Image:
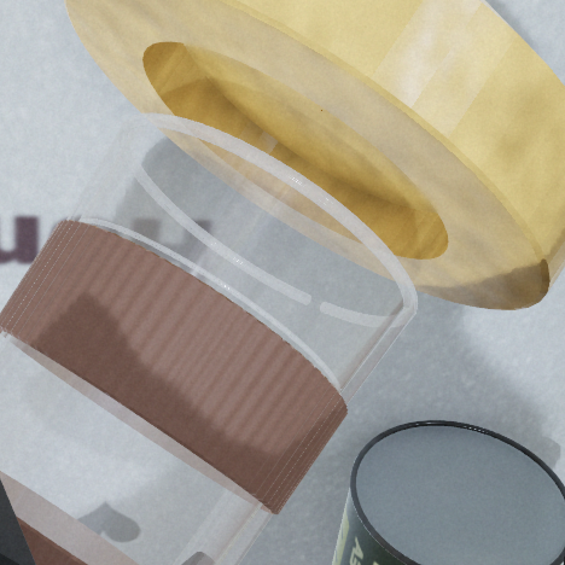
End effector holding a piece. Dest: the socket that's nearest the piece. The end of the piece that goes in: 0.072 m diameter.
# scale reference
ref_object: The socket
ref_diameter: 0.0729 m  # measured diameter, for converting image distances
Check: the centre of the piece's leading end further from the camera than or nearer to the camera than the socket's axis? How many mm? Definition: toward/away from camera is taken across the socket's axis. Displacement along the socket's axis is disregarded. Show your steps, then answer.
Leading end at [264, 222], socket at [289, 158]
Gap along the axis ≈ 13.0 mm
Pushed straight in, it lands at [299, 171]
Its miss has a component of 5.8 px further from the camera
Scale that way ≈ 1.31 px/mm
Offset = 5.8 / 1.31 = 4.4 mm
So: 4.4 mm further

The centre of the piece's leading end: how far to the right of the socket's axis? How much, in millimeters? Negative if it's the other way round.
3.3

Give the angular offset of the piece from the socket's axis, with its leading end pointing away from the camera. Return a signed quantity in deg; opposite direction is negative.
5

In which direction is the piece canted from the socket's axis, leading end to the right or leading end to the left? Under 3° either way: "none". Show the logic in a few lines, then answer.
Leading end at [264, 222]
50 mm back along its center line: [132, 421]
If it were straight, that would be at [131, 420]
The difference has a component of 1.5 px to the right
At about 4.87 px/mm, that's 1.5 / 4.87 = 0.3 mm
Its back end leans asin(0.3 / 50) = 0° that way
So: none

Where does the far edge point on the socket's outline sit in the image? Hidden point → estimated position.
[267, 192]

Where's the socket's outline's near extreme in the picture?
[321, 107]

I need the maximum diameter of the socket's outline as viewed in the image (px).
360

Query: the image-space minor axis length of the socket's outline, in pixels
101

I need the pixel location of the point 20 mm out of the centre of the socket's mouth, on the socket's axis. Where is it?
[235, 238]

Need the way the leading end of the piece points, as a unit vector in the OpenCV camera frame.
[0.55, -0.82, 0.13]

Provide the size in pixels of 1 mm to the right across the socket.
4.9
